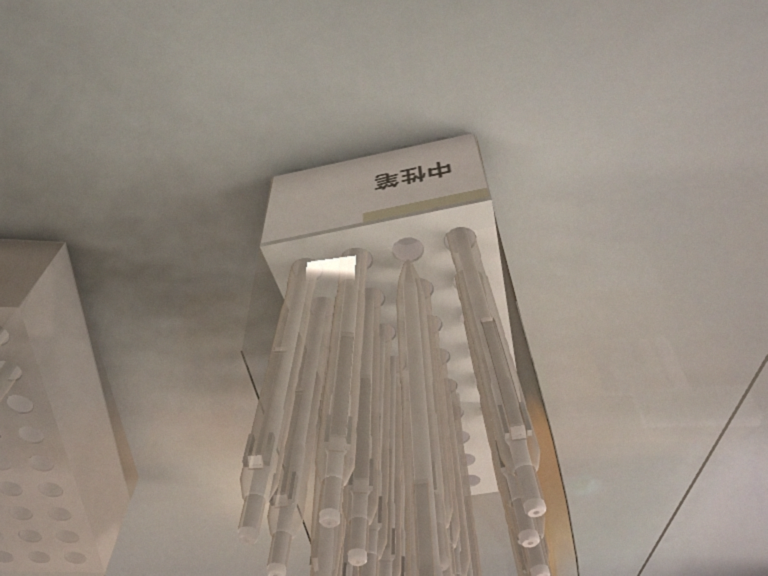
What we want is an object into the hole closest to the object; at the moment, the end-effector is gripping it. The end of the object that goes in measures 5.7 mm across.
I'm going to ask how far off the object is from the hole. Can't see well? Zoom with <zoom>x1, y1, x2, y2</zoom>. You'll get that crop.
<zoom>340, 200, 470, 330</zoom>
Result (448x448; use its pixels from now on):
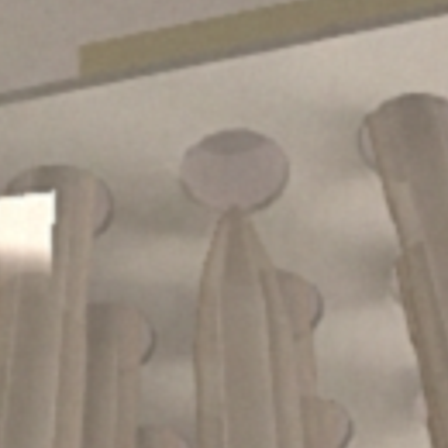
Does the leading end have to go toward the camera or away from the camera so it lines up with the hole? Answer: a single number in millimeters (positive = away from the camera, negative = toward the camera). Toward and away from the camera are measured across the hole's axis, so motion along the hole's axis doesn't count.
-2.7
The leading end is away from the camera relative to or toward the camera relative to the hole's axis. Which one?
Away
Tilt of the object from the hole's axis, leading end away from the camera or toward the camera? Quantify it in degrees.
1.0 deg toward
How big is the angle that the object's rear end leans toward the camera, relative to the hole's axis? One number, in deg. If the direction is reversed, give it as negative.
-1.0
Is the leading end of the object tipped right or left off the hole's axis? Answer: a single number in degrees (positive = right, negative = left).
0.4
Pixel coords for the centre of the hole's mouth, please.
[234, 173]
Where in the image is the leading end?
[233, 205]
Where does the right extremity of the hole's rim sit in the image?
[285, 169]
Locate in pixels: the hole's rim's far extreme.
[237, 212]
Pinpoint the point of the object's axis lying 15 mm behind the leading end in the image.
[241, 313]
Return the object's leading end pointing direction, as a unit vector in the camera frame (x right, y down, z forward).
[-0.02, -0.68, 0.73]
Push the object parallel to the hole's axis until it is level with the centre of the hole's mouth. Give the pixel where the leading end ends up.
[233, 195]
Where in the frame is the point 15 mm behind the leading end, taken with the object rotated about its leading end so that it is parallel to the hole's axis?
[242, 310]
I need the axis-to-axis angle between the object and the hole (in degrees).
1.1
